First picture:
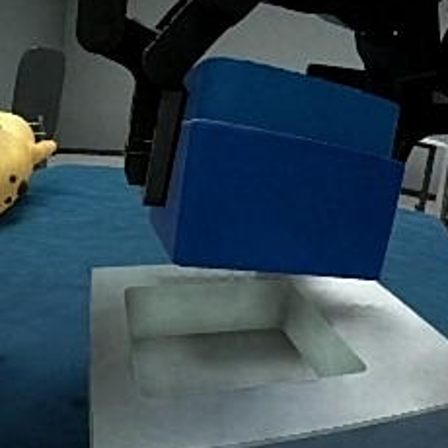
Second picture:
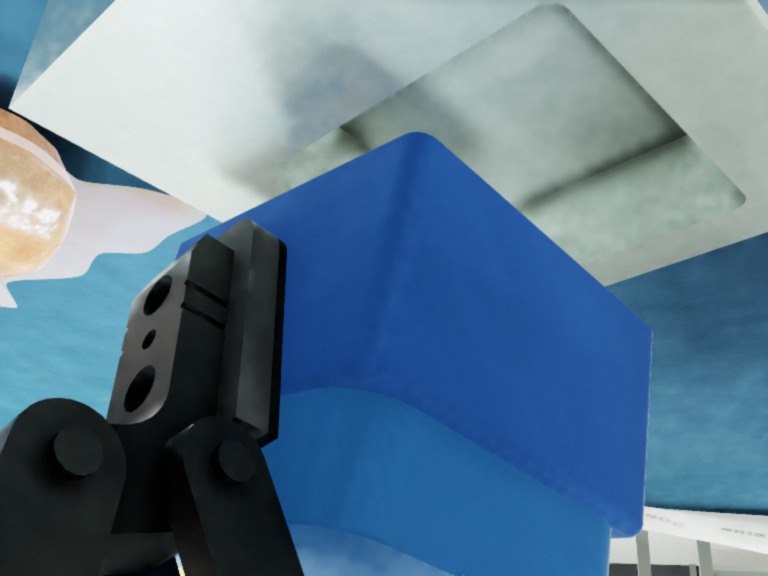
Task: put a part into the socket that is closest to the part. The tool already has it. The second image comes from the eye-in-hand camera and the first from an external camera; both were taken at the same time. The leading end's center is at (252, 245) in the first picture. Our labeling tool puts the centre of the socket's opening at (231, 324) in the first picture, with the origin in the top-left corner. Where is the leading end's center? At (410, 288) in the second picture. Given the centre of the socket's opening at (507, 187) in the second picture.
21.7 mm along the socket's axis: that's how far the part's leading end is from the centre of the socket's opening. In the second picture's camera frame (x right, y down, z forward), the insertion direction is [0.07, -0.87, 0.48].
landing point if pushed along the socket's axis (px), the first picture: (247, 302)
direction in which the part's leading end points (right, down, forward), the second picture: [0.20, -0.85, 0.49]
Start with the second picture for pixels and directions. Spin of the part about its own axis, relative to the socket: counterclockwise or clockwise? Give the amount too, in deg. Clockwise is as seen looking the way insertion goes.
0°
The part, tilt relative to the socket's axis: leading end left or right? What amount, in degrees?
8° right
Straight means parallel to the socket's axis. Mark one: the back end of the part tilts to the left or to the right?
left
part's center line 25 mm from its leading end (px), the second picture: (383, 413)
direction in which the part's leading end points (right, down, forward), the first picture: [-0.16, 0.92, 0.36]
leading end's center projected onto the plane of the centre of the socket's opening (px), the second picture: (415, 192)
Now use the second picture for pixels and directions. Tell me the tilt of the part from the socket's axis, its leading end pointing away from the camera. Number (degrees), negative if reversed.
+1
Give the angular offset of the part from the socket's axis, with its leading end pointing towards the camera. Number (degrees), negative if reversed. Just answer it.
-1
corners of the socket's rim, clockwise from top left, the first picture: (123, 287), (288, 279), (371, 371), (138, 398)
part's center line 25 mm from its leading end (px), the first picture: (265, 173)
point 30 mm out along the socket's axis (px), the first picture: (239, 236)
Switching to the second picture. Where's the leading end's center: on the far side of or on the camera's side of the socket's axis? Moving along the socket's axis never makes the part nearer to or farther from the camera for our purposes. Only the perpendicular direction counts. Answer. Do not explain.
far side
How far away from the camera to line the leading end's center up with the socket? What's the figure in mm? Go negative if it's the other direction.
-2
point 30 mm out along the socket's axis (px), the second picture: (508, 326)
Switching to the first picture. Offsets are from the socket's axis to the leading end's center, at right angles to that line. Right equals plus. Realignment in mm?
-5 mm
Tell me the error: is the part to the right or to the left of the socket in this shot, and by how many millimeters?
To the right, 5 millimeters
